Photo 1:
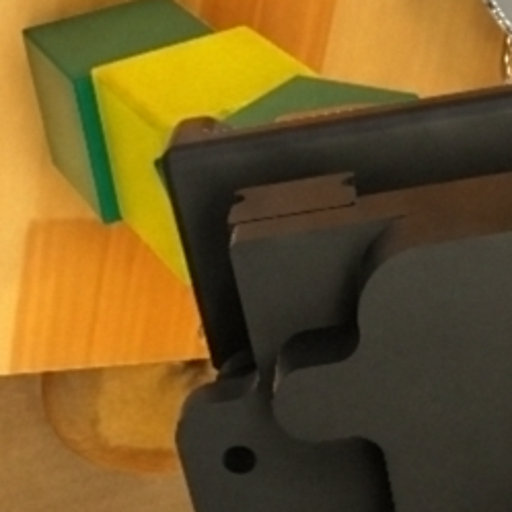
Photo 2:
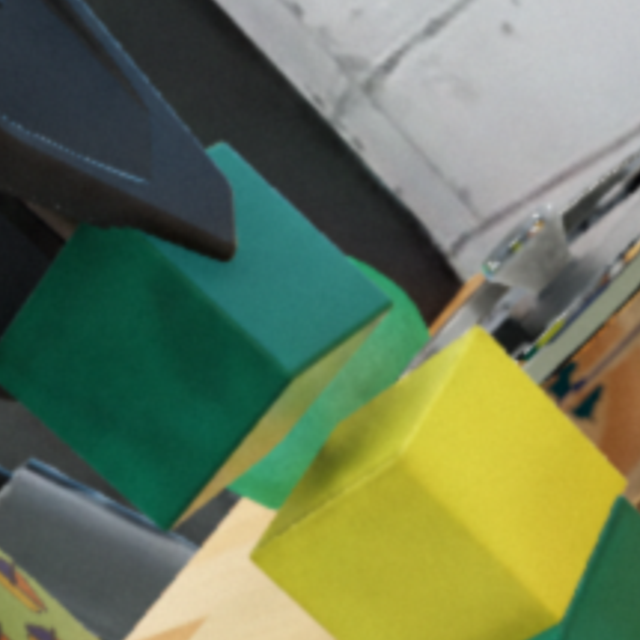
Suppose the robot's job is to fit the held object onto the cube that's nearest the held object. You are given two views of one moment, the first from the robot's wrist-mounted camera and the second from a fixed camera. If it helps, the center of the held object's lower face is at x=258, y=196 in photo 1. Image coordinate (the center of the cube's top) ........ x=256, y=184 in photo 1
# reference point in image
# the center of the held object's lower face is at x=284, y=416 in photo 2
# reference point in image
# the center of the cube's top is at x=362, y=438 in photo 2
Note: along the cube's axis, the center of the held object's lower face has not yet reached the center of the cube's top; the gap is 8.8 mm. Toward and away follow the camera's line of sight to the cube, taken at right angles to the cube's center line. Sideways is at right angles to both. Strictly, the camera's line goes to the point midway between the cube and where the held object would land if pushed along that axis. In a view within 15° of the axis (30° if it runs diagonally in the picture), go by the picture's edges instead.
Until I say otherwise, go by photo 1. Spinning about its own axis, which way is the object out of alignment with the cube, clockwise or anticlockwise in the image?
It's out anticlockwise.
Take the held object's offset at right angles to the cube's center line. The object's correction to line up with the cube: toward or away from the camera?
Away
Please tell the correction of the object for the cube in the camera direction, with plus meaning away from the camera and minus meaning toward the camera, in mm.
+5 mm
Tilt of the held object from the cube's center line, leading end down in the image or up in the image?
Down
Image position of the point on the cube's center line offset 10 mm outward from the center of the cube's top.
x=284, y=209
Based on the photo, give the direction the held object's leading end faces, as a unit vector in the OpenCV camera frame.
[-0.65, -0.21, 0.73]
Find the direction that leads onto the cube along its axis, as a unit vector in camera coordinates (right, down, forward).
[-0.53, -0.45, 0.72]
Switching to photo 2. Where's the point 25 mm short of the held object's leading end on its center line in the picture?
x=128, y=273
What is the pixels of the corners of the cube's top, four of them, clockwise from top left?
x=334, y=422, x=478, y=318, x=395, y=456, x=243, y=560
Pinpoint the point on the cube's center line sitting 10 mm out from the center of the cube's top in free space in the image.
x=304, y=381
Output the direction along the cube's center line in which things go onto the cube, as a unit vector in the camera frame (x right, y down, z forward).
[0.65, 0.66, 0.37]
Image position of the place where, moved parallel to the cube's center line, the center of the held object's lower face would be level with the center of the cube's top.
x=335, y=466
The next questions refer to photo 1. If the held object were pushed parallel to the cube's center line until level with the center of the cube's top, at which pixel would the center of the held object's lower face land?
x=233, y=174
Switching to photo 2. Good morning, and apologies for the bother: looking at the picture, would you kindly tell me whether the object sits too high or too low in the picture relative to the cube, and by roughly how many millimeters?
Too low, by 5 mm
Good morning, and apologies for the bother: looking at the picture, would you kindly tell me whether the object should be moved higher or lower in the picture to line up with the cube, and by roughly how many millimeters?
Higher, by 5 mm
